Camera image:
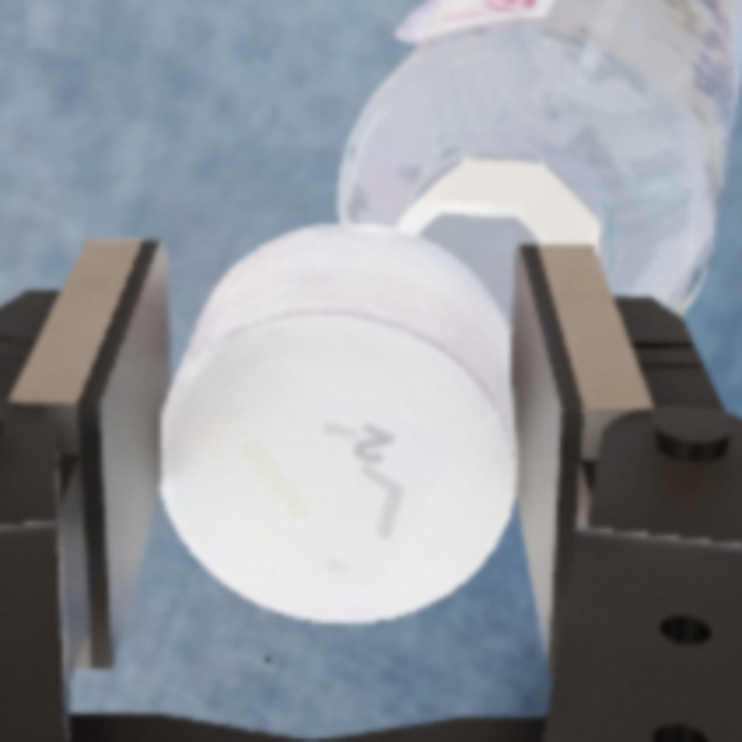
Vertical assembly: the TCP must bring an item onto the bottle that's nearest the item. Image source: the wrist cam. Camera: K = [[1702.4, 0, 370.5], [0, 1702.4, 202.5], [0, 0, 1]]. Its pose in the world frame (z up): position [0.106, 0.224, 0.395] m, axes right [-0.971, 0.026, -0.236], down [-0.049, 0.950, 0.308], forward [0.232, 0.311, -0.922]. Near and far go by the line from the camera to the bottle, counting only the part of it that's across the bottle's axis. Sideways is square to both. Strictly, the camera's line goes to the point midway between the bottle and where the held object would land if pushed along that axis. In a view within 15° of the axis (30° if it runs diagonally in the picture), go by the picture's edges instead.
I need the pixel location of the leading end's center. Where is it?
(355, 367)

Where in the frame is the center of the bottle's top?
(476, 301)

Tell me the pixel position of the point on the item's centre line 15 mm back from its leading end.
(340, 441)

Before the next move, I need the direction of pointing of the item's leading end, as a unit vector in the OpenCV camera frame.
[0.08, -0.37, 0.92]

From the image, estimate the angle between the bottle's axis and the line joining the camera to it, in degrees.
23.8

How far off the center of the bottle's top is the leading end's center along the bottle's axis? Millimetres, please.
40.3 mm

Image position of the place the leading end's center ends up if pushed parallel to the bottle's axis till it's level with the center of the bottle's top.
(434, 237)

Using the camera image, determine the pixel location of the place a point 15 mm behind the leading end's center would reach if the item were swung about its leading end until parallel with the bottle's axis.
(316, 431)

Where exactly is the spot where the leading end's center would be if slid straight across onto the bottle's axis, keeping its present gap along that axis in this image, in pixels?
(406, 443)

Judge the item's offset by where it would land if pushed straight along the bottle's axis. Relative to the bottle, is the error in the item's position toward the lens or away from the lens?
Toward the lens

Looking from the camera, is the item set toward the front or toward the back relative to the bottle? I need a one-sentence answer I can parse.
It is set toward the front.

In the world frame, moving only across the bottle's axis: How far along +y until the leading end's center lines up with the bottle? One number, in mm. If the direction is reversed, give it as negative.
8.1

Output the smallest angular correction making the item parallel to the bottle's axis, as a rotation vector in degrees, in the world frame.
[4, 9, 0]

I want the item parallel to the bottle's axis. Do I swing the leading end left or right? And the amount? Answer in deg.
9.6° right

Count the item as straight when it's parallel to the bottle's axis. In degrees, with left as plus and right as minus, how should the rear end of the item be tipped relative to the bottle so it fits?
+9.6°

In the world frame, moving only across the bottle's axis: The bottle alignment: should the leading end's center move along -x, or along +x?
-x

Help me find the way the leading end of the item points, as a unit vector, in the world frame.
[0.15, -0.07, -0.99]

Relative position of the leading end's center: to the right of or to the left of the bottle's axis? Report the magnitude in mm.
8.3 mm left
